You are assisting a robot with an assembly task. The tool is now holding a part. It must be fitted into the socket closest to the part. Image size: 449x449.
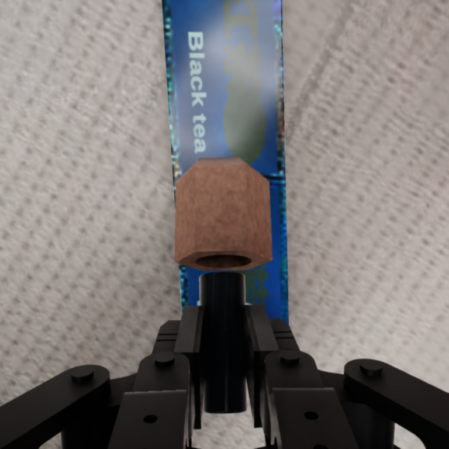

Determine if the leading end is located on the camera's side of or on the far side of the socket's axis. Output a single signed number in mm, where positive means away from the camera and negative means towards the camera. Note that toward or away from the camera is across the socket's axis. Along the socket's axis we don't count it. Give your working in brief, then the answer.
Leading end at (222, 276), socket at (223, 261)
Gap along the axis ≈ 4.6 mm
Pushed straight in, it lands at (221, 263)
Its miss has a component of 1.6 px away from the camera
Scale that way ≈ 0.65 px/mm
Offset = 1.6 / 0.65 = 2.5 mm
Answer: 2.5

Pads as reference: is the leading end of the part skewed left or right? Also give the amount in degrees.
0°

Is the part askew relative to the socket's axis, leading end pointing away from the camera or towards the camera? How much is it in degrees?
towards, 1°

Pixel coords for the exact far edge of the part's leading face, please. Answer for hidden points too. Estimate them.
(222, 280)

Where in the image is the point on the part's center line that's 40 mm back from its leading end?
(224, 398)

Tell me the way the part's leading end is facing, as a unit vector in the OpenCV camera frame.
[-0.02, -0.95, 0.30]
